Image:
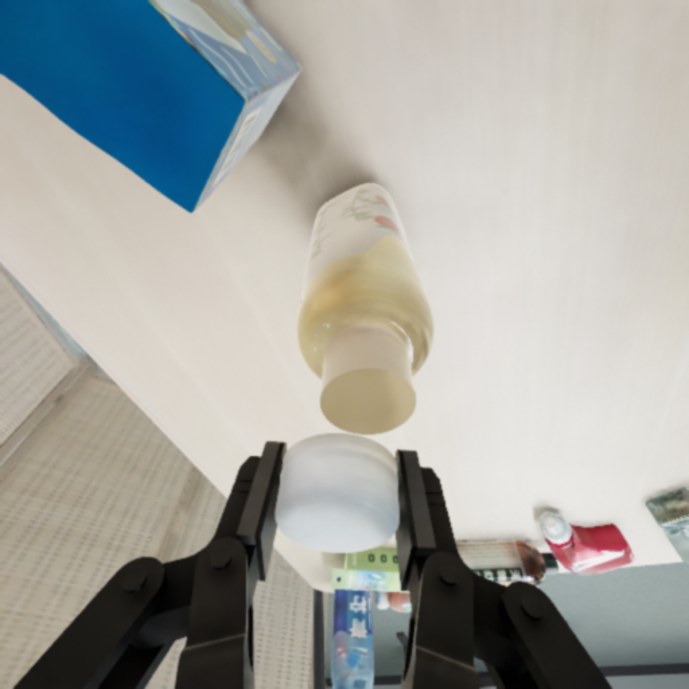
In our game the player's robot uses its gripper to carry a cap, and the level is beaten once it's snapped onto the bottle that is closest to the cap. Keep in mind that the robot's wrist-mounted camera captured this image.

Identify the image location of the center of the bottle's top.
(367, 404)
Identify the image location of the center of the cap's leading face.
(339, 468)
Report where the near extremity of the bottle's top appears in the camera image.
(369, 367)
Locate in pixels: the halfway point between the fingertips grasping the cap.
(339, 474)
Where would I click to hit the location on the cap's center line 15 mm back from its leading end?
(337, 509)
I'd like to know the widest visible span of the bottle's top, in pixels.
97
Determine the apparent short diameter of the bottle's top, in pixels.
66
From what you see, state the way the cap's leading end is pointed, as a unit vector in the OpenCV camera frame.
[0.03, -0.62, 0.78]
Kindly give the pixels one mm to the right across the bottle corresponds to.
2.7
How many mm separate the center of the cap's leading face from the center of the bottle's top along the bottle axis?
16.5 mm
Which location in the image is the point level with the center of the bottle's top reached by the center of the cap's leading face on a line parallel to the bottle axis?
(340, 431)
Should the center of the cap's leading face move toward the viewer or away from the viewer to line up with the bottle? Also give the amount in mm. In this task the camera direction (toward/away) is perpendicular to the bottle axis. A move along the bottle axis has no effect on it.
15.7 mm toward
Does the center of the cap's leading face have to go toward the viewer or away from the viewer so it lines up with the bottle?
toward
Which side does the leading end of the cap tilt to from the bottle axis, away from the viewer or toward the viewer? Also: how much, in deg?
0°
